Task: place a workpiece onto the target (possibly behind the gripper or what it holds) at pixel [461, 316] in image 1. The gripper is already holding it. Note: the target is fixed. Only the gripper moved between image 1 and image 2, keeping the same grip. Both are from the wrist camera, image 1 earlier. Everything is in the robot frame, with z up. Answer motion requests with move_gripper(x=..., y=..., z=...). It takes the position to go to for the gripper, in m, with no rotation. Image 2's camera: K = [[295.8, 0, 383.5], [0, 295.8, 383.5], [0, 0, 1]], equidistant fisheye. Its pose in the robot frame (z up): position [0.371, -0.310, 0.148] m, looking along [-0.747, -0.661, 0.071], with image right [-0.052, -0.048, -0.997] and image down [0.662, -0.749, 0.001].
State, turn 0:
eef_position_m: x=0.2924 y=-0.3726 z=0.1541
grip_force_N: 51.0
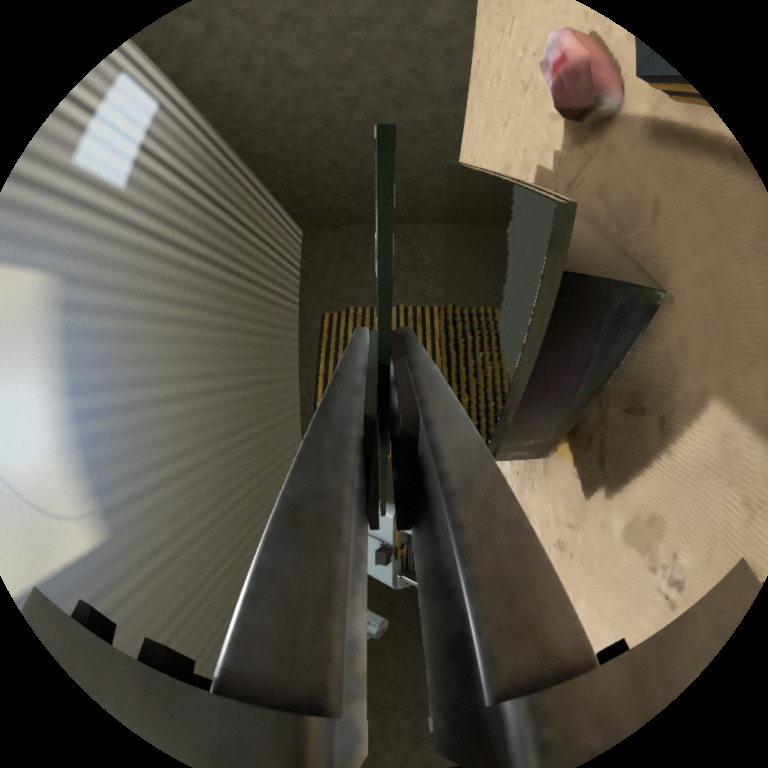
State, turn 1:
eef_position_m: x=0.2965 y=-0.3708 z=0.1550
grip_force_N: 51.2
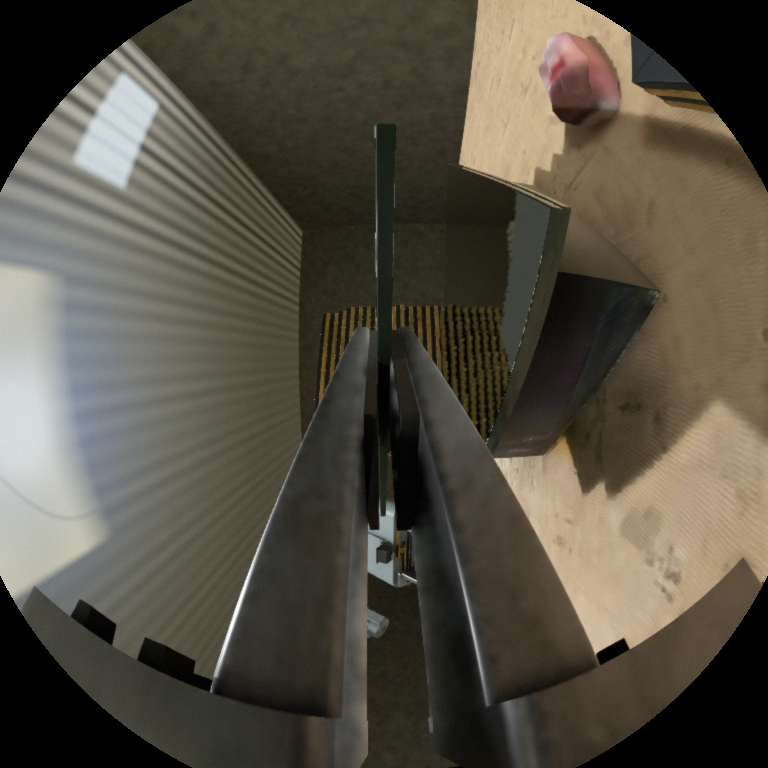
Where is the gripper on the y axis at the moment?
-0.3708
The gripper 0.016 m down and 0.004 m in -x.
move_gripper(x=0.2925, y=-0.3708, z=0.1390)
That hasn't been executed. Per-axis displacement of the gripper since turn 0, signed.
x=0.0041 y=0.0018 z=0.0009
